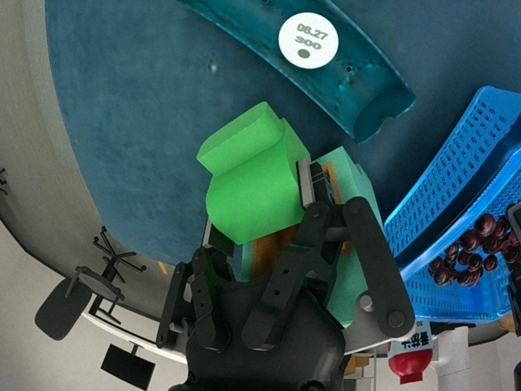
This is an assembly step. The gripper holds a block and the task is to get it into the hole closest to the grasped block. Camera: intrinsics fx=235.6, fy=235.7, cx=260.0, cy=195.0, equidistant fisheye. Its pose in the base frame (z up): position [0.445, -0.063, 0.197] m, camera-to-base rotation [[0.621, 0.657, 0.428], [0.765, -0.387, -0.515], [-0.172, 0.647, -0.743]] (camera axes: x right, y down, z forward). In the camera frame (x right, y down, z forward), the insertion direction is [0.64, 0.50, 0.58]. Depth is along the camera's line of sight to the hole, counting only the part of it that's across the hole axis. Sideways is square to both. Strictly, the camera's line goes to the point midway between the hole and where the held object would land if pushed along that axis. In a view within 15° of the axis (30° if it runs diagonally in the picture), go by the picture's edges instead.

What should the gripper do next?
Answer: Tilt the block's rear end 6° toward the bottom of the picture, pivoting on its leading end. Move the block 5.5 mm toward the bottom of the picture and 16.8 mm nearer to the camera. Then guide it straight in.

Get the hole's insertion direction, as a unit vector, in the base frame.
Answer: [0.98, 0.00, -0.21]

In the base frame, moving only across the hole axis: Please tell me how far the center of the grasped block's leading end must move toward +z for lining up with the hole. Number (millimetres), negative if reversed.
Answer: 16.3

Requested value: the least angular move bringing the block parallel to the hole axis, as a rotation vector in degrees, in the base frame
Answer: [1, 5, 4]

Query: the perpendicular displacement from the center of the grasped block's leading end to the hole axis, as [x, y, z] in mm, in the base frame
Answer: [3.6, 5.9, 16.3]

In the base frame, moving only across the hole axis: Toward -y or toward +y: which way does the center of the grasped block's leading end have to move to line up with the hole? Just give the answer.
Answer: +y
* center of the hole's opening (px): (293, 220)
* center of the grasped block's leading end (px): (275, 196)
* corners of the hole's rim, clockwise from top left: (258, 201), (327, 166), (345, 248), (255, 276)
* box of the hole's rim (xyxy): [255, 166, 345, 276]
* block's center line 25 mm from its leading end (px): (255, 174)
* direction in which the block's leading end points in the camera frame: [0.58, 0.60, 0.55]
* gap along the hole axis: 12.2 mm
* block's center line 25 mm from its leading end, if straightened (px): (253, 178)
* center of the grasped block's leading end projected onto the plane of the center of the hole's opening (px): (285, 205)
